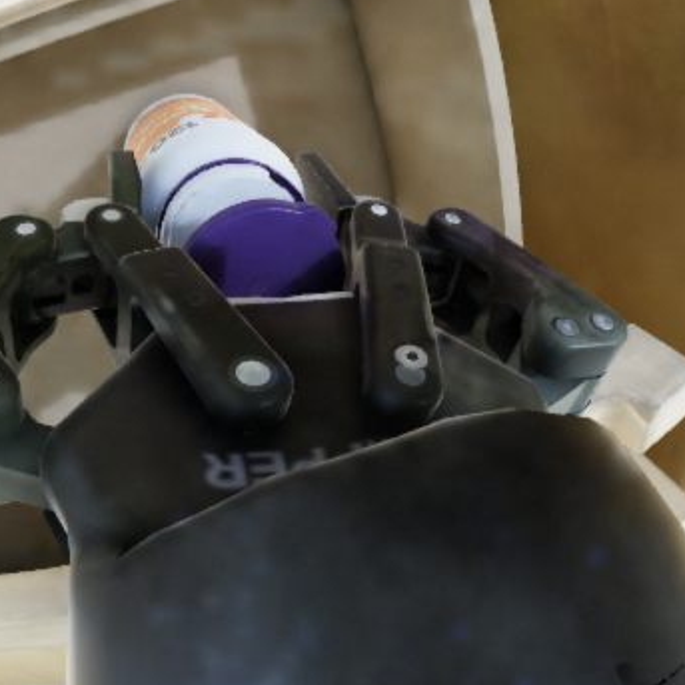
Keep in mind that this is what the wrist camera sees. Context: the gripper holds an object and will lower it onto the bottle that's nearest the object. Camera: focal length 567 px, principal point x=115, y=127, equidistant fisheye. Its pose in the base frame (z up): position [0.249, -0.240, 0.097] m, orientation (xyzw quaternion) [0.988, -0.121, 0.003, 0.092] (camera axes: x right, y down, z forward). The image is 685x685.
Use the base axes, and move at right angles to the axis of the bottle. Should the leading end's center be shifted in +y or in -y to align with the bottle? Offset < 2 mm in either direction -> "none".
none
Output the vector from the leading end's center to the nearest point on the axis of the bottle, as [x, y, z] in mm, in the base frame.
[0.2, 0.5, 0.0]
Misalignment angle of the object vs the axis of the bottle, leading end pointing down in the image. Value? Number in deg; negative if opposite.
0.3
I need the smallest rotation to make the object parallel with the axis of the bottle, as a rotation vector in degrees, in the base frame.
[0, -1, 0]
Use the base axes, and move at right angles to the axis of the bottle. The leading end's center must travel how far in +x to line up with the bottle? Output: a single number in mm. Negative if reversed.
0.2
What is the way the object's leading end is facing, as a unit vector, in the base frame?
[-0.01, 0.00, -1.00]
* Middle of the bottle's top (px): x=239, y=245
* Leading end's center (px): x=259, y=280
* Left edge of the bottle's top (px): x=168, y=247
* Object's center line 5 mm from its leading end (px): x=265, y=290
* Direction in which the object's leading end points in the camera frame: [-0.04, -0.17, 0.98]
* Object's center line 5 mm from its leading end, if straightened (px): x=265, y=290
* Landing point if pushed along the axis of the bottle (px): x=238, y=247
